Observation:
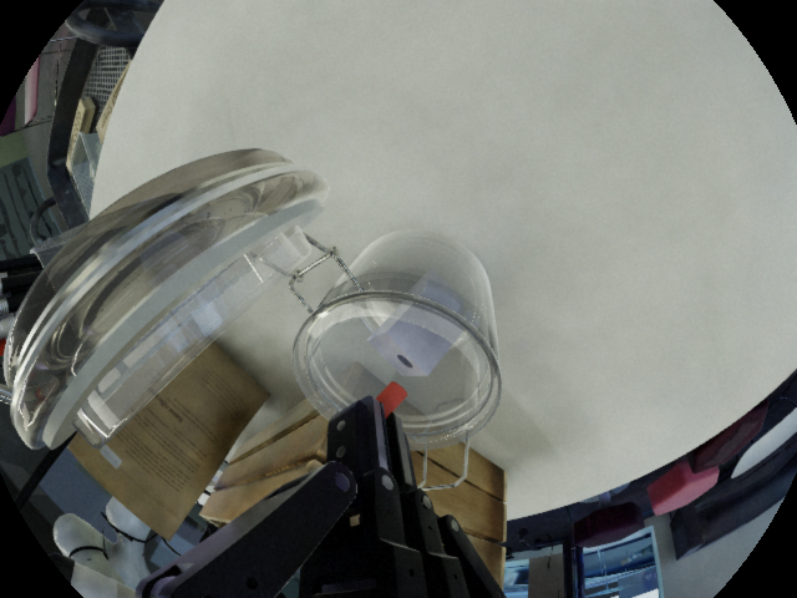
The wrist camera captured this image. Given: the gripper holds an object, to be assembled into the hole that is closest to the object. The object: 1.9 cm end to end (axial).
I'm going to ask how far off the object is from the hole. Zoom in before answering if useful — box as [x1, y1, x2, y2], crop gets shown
[360, 340, 490, 470]
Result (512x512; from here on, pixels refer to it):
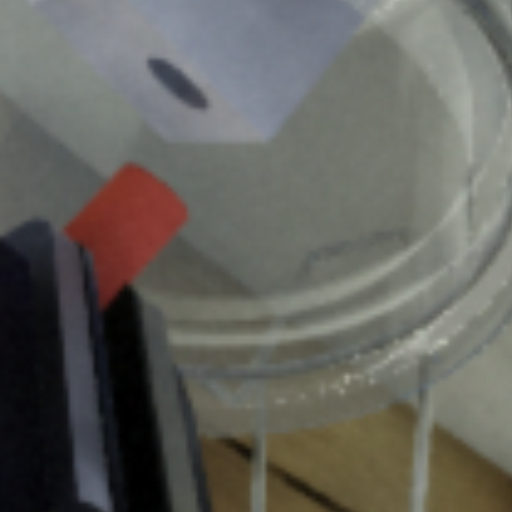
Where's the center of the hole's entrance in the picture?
(178, 84)
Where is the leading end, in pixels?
(158, 188)
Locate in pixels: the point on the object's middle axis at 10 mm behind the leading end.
(100, 255)
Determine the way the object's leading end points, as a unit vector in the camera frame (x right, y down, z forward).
[0.64, -0.65, 0.42]
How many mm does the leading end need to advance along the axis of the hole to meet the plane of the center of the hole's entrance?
15.5 mm
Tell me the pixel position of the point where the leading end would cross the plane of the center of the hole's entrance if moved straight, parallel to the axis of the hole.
(244, 87)
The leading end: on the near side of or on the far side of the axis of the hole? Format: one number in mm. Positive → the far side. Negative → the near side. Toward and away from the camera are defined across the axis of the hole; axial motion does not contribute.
-15.4
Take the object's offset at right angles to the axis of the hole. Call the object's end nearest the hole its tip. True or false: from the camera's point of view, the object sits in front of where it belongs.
True
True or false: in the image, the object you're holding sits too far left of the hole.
False
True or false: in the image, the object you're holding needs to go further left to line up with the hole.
True
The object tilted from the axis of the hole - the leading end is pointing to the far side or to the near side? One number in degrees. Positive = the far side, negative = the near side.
0
